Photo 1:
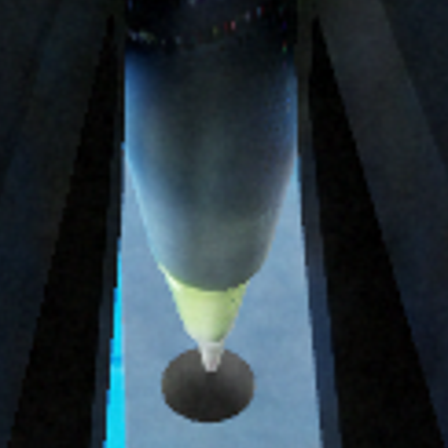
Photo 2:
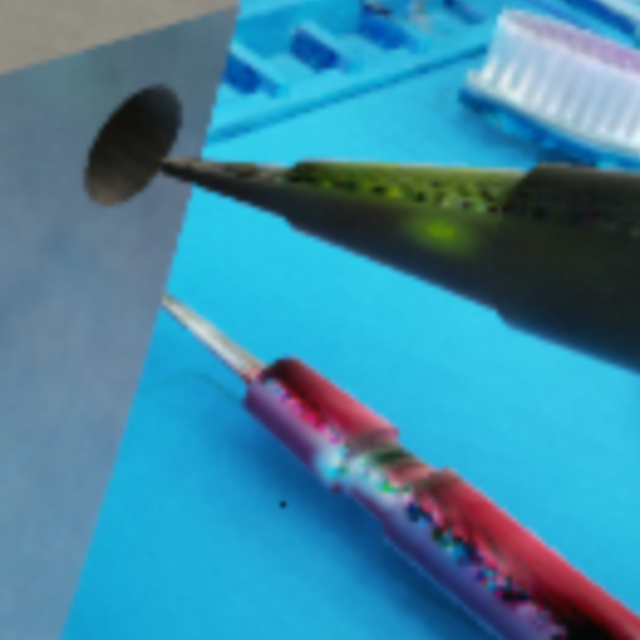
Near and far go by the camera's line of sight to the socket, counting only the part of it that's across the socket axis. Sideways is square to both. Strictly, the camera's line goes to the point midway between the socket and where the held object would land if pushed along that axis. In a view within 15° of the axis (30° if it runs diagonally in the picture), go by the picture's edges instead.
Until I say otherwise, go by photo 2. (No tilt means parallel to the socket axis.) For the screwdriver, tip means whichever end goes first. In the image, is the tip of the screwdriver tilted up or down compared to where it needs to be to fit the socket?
down
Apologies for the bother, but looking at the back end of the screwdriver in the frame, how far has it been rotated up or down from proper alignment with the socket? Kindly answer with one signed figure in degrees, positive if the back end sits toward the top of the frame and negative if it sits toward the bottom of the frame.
+17°
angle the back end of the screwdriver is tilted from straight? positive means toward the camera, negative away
+11°
